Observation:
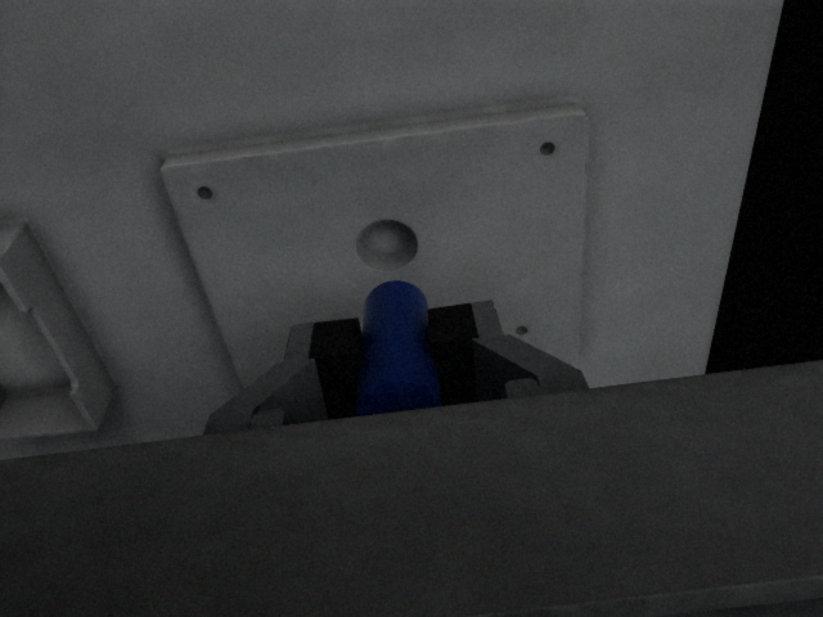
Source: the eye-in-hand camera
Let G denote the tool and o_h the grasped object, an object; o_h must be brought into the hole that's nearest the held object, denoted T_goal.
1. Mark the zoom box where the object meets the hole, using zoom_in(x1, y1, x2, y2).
zoom_in(70, 140, 530, 600)
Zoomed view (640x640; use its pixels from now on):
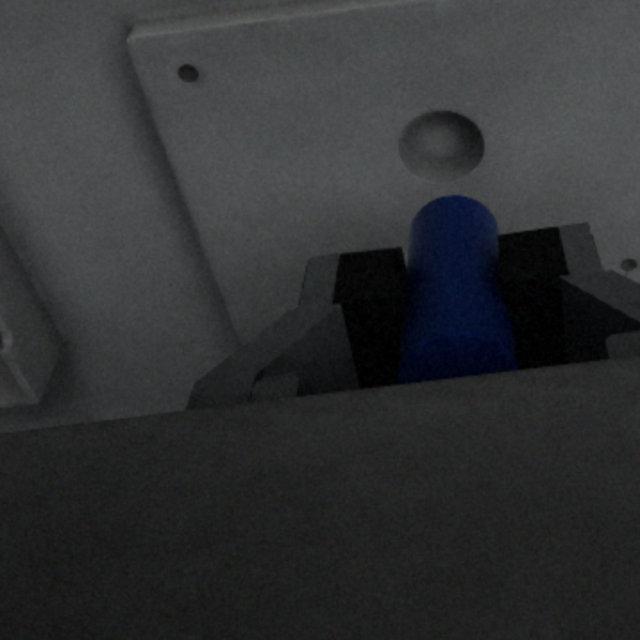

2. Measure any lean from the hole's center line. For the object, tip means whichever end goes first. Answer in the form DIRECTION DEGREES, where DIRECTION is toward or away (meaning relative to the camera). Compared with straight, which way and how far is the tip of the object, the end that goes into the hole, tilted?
away 15

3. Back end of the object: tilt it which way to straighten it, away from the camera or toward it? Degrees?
Away from the camera, 15°

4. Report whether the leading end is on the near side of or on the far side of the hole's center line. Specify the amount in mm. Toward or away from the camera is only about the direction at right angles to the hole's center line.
Far side, 0.3 mm

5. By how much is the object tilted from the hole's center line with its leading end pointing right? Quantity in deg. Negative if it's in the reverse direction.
+1
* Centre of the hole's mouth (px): [441, 148]
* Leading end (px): [454, 236]
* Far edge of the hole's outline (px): [443, 183]
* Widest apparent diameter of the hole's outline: 85 px
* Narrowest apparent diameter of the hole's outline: 71 px
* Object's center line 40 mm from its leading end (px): [457, 351]
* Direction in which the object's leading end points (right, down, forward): [-0.03, -0.40, 0.91]
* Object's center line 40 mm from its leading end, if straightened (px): [463, 405]
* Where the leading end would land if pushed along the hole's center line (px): [449, 149]
